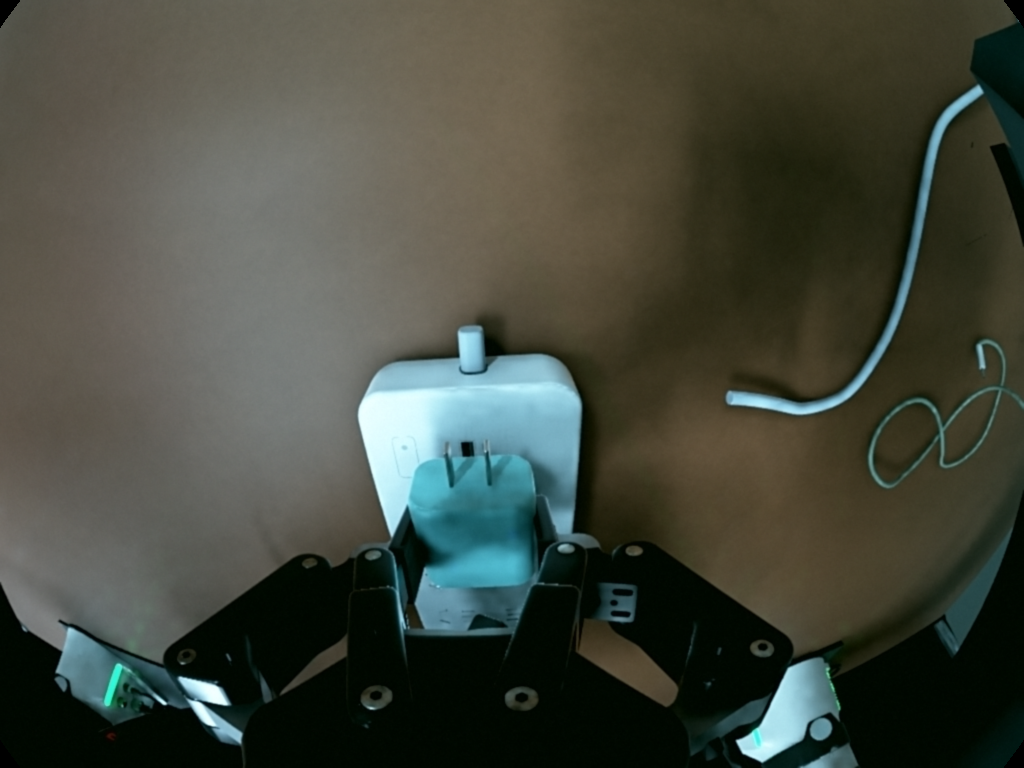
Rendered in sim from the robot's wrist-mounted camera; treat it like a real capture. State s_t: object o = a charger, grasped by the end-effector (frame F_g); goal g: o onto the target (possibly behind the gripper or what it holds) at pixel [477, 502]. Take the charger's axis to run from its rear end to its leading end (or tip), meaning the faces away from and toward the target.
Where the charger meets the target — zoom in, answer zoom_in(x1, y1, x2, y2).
zoom_in(300, 240, 720, 660)
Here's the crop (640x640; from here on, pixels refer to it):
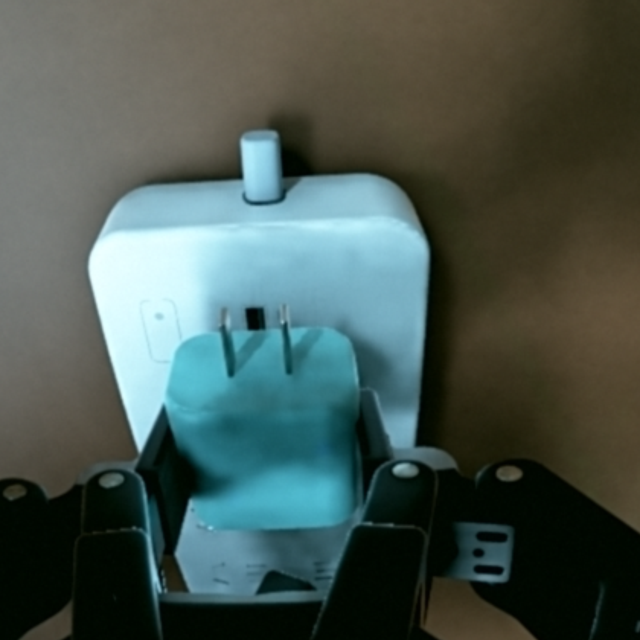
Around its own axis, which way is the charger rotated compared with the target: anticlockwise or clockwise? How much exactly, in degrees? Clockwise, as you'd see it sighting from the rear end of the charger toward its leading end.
0 degrees
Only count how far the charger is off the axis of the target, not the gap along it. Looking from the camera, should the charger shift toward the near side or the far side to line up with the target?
Far side
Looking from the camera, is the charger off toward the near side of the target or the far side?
Near side
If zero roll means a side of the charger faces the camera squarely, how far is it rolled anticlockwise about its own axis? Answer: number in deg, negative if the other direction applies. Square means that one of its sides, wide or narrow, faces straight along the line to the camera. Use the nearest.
6
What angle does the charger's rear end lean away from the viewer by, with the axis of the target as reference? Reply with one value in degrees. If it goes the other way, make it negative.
0
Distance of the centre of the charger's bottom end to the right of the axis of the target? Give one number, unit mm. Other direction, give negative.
-0.2
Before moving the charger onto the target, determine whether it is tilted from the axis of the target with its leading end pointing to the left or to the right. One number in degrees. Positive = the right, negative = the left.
0
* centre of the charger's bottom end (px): [269, 391]
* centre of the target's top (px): [270, 399]
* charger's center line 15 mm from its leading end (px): [268, 433]
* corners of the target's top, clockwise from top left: [79, 238], [432, 219], [410, 504], [159, 515]
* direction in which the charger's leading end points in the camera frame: [-0.05, -0.47, 0.88]
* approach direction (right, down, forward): [-0.06, -0.47, 0.88]
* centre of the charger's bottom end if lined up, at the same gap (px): [269, 428]
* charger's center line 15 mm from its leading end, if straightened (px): [269, 433]
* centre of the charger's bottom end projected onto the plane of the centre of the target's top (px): [270, 362]
